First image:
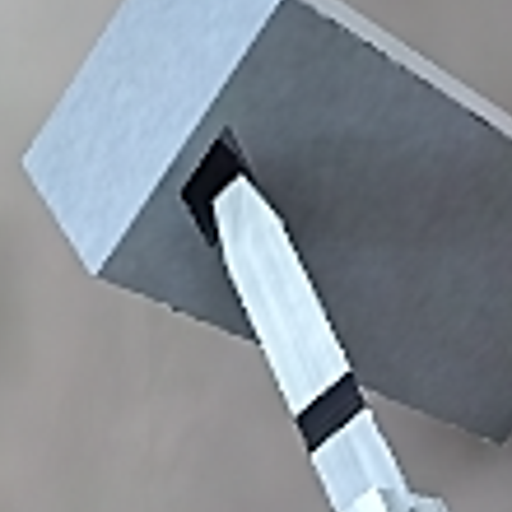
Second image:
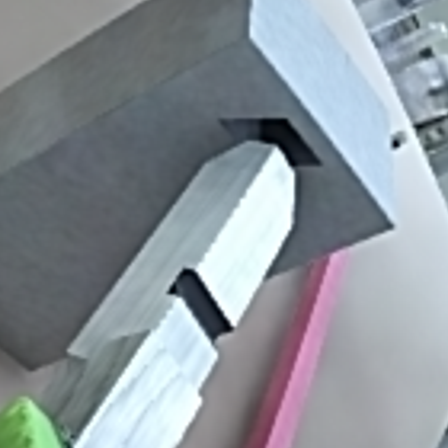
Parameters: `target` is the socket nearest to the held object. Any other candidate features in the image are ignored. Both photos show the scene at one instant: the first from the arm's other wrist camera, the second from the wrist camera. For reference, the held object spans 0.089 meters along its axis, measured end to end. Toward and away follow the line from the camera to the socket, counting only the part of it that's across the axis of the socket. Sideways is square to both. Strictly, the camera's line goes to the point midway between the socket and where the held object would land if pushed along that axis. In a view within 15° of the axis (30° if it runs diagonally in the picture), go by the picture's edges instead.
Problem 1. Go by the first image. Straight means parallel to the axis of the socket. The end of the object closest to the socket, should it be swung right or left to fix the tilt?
It should be swung left.
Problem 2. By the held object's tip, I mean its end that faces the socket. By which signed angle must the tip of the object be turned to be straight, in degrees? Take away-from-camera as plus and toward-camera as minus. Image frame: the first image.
+14.1°
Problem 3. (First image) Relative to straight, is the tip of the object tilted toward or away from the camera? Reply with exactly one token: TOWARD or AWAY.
TOWARD
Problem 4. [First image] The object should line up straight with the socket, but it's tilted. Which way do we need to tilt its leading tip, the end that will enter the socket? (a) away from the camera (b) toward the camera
a
